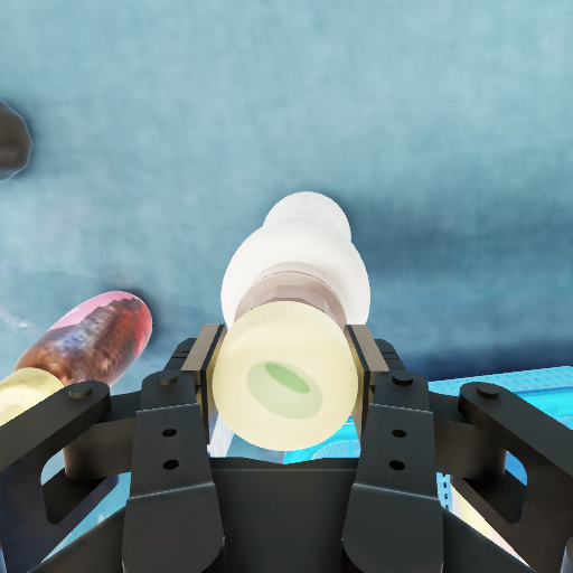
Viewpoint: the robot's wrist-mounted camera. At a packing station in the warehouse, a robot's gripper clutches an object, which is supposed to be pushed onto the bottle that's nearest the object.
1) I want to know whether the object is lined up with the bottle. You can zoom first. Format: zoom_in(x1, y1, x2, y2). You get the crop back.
zoom_in(190, 250, 380, 440)
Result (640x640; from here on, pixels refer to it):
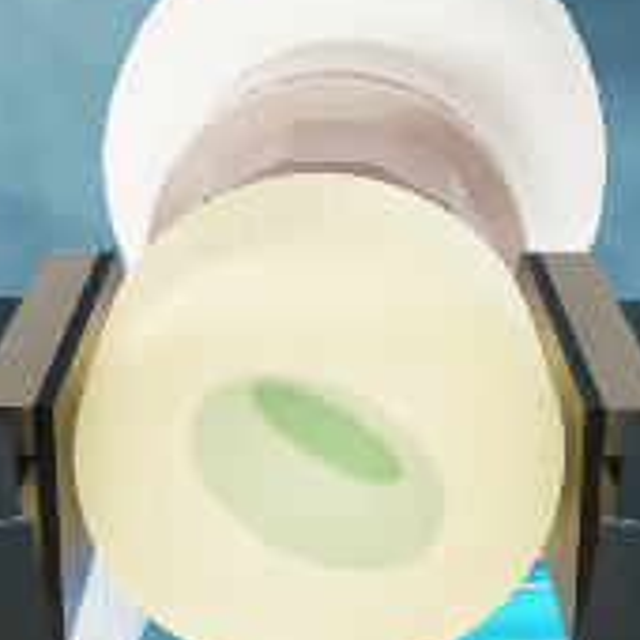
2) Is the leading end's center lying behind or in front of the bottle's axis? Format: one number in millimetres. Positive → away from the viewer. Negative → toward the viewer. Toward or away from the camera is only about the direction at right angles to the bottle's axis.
-0.1
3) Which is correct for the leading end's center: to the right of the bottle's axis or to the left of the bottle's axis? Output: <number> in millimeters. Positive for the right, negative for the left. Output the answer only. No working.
0.2
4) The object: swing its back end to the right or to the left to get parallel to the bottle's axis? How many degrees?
Left, 4.3 degrees
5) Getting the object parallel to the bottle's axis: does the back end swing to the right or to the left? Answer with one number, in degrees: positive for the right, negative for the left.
-4.3
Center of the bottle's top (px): (326, 321)
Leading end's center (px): (319, 375)
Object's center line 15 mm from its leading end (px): (319, 455)
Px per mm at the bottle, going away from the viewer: 9.3
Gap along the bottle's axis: 12.6 mm
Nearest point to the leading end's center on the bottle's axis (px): (316, 376)
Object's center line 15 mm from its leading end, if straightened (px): (305, 453)
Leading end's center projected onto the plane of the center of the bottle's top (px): (328, 320)
